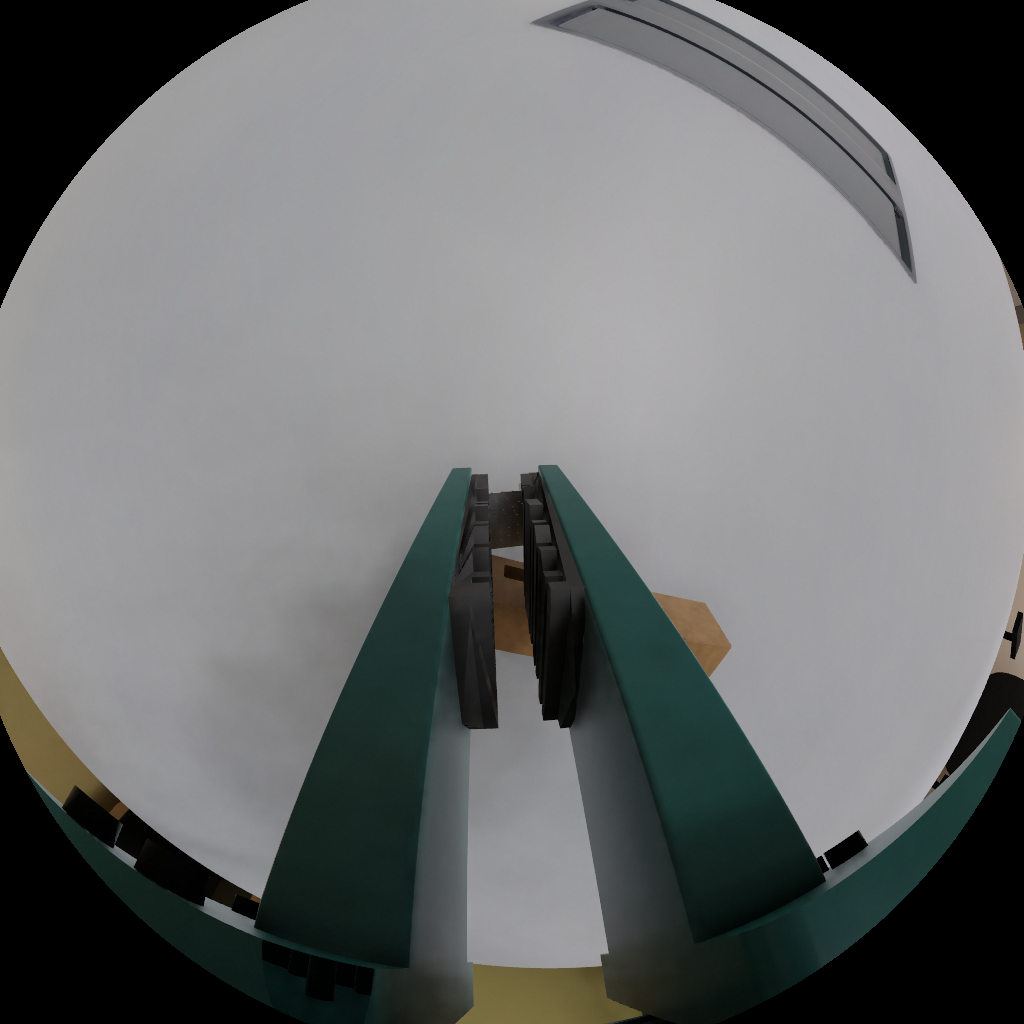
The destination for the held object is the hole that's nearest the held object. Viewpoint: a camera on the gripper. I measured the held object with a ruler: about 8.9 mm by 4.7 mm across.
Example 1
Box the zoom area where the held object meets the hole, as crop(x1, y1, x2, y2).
crop(400, 440, 580, 620)
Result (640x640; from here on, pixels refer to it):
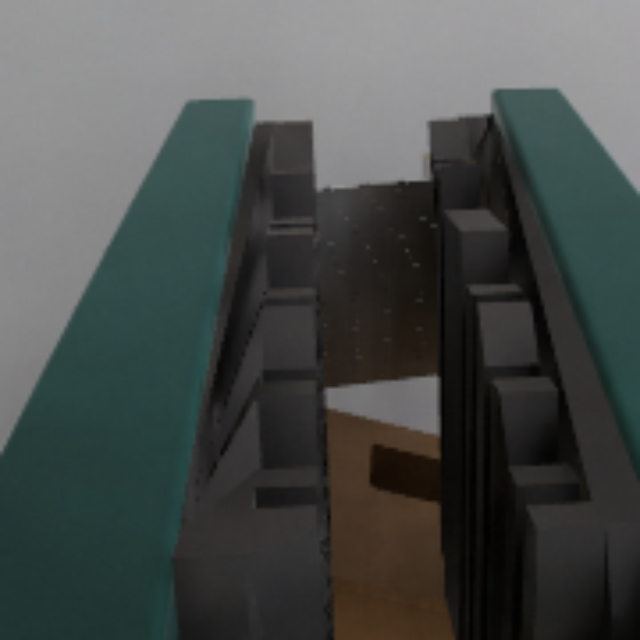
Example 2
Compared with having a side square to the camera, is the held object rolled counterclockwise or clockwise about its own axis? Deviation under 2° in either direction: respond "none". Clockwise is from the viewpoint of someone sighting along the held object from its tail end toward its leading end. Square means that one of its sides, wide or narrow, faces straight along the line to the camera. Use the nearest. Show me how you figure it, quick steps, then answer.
Across its leading end, its midline runs from x=303, y=372 to x=437, y=357
Square to the camera, that would run from x=302, y=366 to x=438, y=362
So it's rolled about 10° counterclockwise
Answer: Counterclockwise
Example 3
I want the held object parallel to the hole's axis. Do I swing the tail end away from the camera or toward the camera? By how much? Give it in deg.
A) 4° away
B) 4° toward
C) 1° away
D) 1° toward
A
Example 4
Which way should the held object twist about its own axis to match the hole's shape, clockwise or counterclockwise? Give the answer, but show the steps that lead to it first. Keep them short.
Across its leading end, its midline runs from x=303, y=372 to x=437, y=357
Matched to the hole, that would run from x=302, y=365 to x=438, y=364
So it's rolled about 12° counterclockwise
Answer: Clockwise
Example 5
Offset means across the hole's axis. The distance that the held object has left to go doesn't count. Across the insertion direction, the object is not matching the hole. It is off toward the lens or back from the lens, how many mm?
Toward the lens, 1.8 mm.
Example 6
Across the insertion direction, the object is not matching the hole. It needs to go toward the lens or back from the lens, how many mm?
Back from the lens, 1.8 mm.
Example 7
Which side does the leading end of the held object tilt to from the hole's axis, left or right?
Right
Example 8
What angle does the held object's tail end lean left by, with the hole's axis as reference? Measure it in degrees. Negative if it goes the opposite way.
16
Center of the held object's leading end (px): x=370, y=364
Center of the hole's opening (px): x=439, y=481
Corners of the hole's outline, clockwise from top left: x=371, y=443, x=504, y=475, x=509, y=520, x=369, y=487
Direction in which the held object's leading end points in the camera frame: [0.02, 0.91, 0.42]
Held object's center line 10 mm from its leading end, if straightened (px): x=412, y=228
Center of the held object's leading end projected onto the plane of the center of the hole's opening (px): x=340, y=462
